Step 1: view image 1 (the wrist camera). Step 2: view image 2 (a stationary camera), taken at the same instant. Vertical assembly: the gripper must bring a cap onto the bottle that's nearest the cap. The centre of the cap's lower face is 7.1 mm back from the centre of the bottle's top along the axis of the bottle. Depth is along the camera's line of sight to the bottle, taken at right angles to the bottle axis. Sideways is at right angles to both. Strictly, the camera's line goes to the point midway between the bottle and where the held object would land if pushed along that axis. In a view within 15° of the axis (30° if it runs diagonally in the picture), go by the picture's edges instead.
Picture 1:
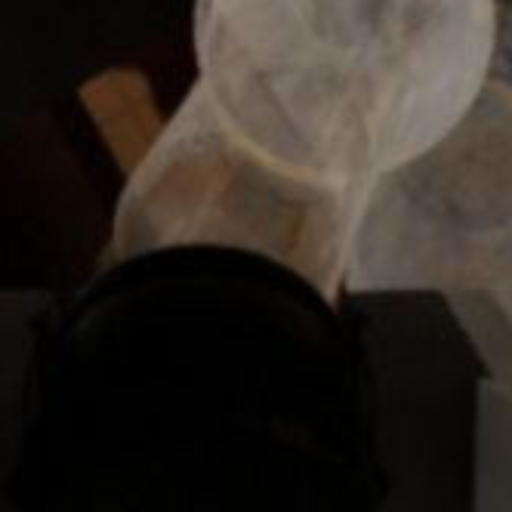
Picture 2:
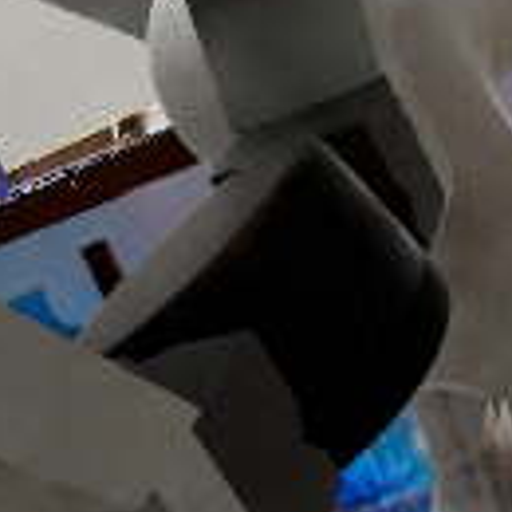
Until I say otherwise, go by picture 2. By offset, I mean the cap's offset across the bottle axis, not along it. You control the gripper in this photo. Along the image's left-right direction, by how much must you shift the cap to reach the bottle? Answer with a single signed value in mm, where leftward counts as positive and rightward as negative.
-3.4 mm
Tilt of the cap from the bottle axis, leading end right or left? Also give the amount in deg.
right, 20°
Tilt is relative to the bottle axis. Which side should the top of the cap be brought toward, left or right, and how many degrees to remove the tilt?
Right, 20°
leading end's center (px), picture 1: (199, 362)
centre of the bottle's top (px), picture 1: (197, 298)
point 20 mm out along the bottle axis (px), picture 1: (138, 416)
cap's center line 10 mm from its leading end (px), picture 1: (198, 454)
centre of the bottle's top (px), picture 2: (377, 447)
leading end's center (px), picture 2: (317, 393)
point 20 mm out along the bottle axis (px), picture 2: (299, 243)
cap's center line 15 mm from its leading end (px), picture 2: (201, 274)
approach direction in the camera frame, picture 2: [0.41, 0.91, 0.01]
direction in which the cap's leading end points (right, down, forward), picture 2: [0.71, 0.71, 0.00]
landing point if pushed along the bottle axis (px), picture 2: (343, 462)
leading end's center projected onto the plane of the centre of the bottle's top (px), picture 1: (215, 324)
